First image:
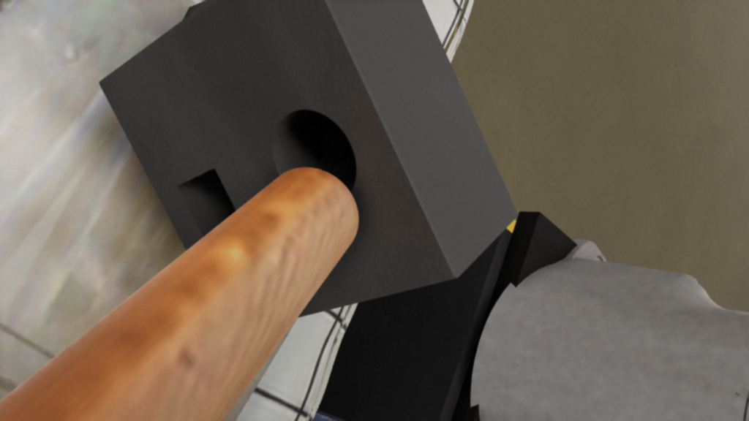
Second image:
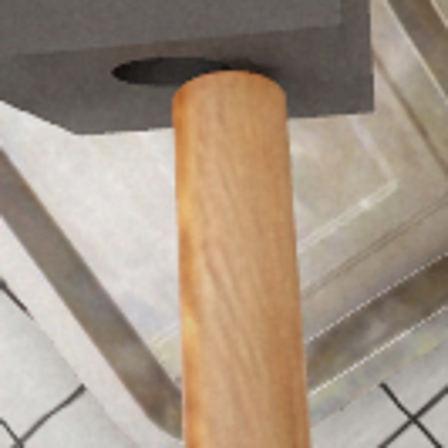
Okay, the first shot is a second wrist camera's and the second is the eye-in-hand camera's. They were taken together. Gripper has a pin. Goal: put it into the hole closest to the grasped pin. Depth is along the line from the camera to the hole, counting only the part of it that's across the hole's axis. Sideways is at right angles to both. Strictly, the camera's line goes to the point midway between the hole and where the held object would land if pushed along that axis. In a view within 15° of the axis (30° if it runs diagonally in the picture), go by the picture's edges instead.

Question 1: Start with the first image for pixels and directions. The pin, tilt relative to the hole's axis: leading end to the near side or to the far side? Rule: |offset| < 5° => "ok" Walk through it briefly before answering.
Leading end at (312, 213)
50 mm back along its center line: (232, 297)
If it were straight, that would be at (172, 301)
The difference has a component of 43.5 px to the near side
At about 2.98 px/mm, that's 43.5 / 2.98 = 14.6 mm
Its back end leans asin(14.6 / 50) = 17° that way, so its leading end points to the far side
Answer: far side
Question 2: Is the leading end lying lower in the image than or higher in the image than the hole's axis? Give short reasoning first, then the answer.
Leading end at (312, 213), hole at (313, 159)
Gap along the axis ≈ 6.6 mm
Pushed straight in, it lands at (326, 204)
Its miss has a component of 45.4 px toward the bottom of the picture
Scale that way ≈ 3.73 px/mm
Offset = 45.4 / 3.73 = 12.2 mm
Answer: lower
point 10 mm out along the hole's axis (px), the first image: (290, 171)
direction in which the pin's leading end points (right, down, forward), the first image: [0.24, -0.33, 0.91]
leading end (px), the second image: (229, 98)
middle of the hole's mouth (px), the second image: (172, 72)
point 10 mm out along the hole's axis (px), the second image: (174, 115)
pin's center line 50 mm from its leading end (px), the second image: (240, 305)
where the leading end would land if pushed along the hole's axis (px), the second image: (228, 70)
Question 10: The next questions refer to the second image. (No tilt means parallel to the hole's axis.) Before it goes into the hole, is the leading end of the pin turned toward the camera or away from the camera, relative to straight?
away
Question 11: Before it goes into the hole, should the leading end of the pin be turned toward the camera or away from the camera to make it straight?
toward
